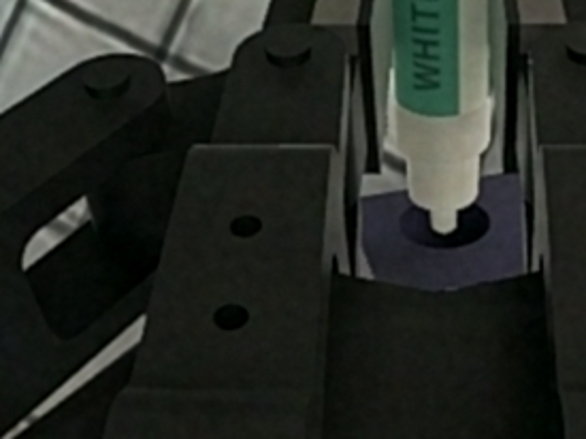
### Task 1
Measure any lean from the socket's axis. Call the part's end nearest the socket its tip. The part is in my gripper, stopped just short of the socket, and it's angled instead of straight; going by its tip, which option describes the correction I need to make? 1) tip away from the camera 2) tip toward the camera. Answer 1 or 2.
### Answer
2
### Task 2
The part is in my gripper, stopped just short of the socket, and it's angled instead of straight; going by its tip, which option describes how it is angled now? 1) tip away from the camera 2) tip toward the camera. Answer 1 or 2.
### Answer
1
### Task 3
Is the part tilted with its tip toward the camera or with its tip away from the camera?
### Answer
It's tilted 3° with its tip away from the camera.
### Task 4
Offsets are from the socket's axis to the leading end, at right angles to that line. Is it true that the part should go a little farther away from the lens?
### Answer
Yes
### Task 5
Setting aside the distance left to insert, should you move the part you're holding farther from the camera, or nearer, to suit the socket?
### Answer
Farther
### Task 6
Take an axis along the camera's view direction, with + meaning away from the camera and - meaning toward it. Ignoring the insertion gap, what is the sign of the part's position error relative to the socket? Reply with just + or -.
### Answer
-
